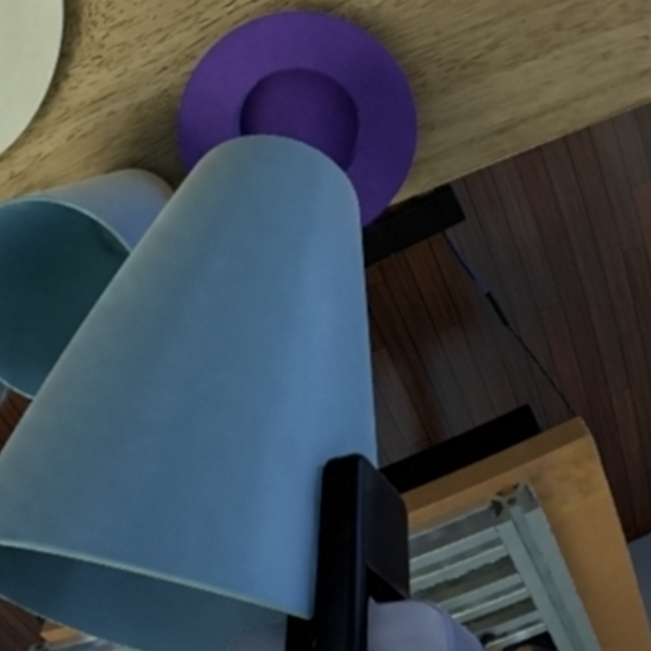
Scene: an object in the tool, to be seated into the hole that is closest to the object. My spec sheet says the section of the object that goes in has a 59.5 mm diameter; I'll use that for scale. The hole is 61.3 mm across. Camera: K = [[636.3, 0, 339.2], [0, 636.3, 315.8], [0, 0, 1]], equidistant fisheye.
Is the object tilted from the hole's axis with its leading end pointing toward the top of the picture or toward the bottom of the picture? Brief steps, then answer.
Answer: Leading end at (273, 203)
50 mm back along its center line: (237, 328)
If it were straight, that would be at (257, 258)
The difference has a component of 77.6 px toward the bottom of the picture
At about 3.79 px/mm, that's 77.6 / 3.79 = 20.5 mm
Its tail end leans asin(20.5 / 50) = 24° that way, so its leading end points toward the top of the picture
Answer: Up
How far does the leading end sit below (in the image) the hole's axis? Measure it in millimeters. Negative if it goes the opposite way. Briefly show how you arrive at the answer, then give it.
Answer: Leading end at (273, 203), hole at (296, 131)
Gap along the axis ≈ 111.5 mm
Pushed straight in, it lands at (292, 143)
Its miss has a component of 12.0 px toward the bottom of the picture
Scale that way ≈ 2.06 px/mm
Offset = 12.0 / 2.06 = 5.8 mm
Answer: 5.8
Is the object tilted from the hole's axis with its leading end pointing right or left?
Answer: Right
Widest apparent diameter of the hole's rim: 129 px
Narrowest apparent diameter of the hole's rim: 125 px
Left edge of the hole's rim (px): (232, 133)
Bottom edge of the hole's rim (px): (297, 194)
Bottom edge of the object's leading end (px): (283, 264)
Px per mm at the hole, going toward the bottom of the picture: 2.1
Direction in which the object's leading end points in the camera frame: [0.11, -0.75, 0.65]
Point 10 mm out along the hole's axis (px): (295, 134)
